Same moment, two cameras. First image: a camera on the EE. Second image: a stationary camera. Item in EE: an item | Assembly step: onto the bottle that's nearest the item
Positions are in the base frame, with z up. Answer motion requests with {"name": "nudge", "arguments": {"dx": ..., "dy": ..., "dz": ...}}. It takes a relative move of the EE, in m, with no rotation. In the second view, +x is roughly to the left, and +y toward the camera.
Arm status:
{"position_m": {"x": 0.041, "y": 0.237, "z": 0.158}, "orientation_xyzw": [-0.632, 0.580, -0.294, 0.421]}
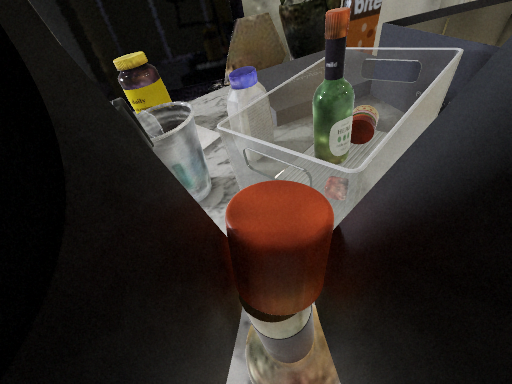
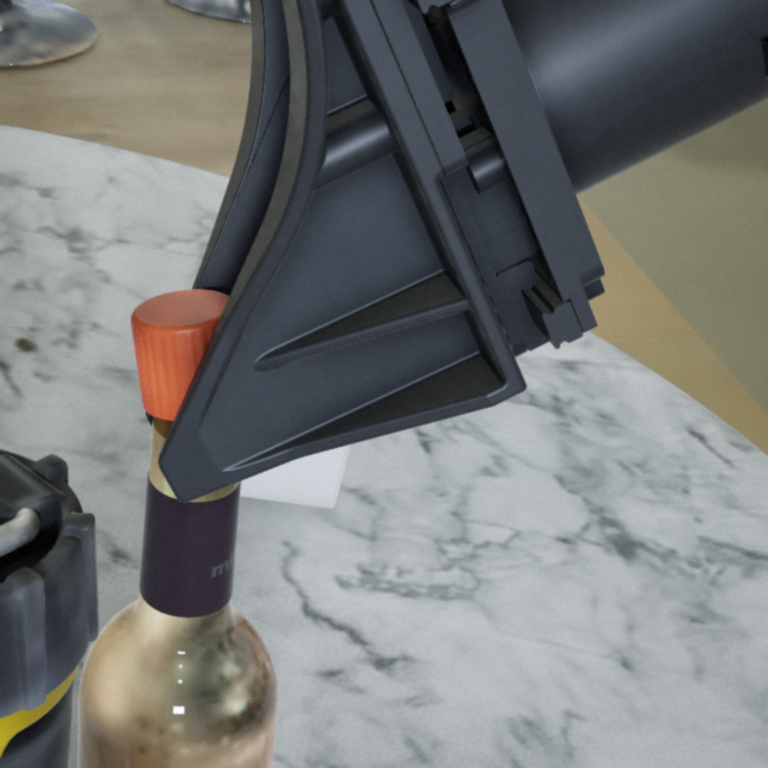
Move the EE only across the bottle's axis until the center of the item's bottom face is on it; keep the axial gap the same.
{"name": "nudge", "arguments": {"dx": -0.001, "dy": 0.002, "dz": 0.000}}
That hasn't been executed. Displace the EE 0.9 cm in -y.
{"name": "nudge", "arguments": {"dx": 0.000, "dy": -0.009, "dz": 0.000}}
